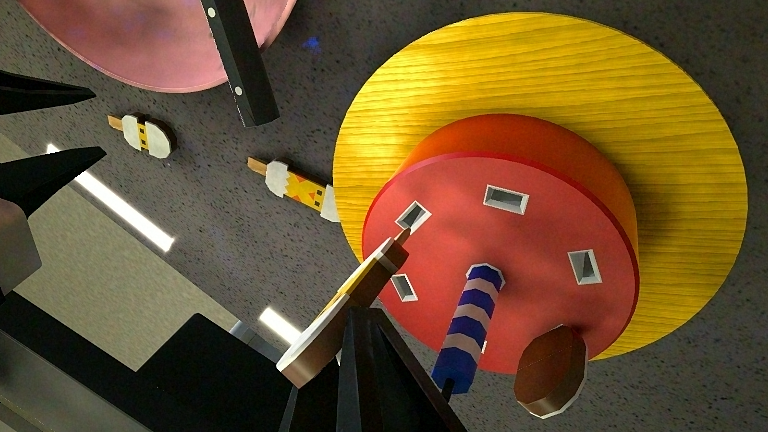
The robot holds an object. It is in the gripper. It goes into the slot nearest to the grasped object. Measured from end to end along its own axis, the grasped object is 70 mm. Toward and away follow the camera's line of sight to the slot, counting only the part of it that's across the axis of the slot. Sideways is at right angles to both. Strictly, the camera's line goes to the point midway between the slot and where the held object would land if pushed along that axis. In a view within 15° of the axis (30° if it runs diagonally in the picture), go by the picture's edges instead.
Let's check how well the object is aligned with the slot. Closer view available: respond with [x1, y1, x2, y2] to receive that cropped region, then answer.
[310, 150, 460, 300]
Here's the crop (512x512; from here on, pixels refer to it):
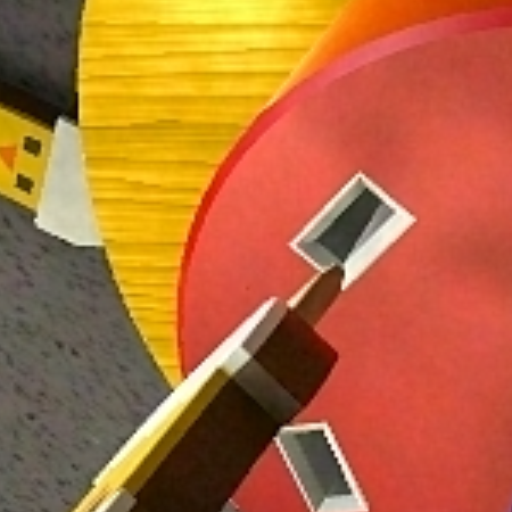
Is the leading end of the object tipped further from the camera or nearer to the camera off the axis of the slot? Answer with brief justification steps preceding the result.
Leading end at (321, 286)
30 mm back along its center line: (194, 447)
If it were straight, that would be at (208, 465)
The difference has a component of 6.7 px nearer to the camera
At about 7.57 px/mm, that's 6.7 / 7.57 = 0.9 mm
Its back end leans asin(0.9 / 30) = 2° that way, so its leading end points further from the camera
Final answer: Further
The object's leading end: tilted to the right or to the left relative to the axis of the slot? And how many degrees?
Right, 4°
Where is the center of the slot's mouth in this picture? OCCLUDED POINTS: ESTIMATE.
(351, 232)
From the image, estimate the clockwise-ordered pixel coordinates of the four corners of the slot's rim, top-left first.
(361, 183), (402, 218), (341, 279), (301, 245)
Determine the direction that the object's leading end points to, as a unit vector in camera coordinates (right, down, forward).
[0.42, -0.46, 0.78]
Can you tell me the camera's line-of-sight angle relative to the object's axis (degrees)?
38°
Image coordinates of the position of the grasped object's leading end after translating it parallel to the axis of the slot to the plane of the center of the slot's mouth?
(354, 232)
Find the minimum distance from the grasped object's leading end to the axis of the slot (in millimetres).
0.4 mm
